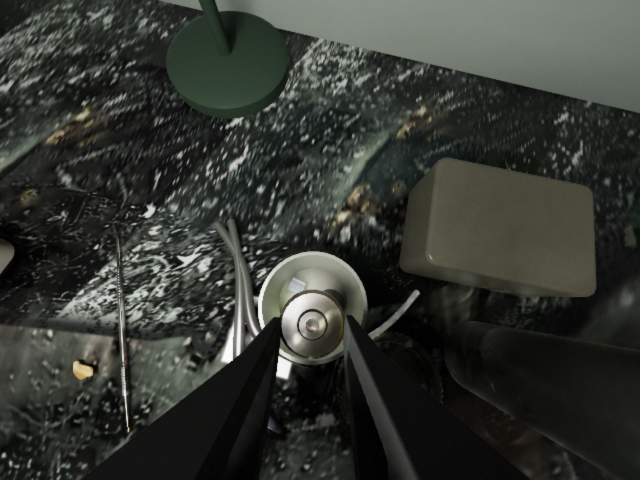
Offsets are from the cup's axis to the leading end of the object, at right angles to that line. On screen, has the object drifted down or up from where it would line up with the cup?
Down
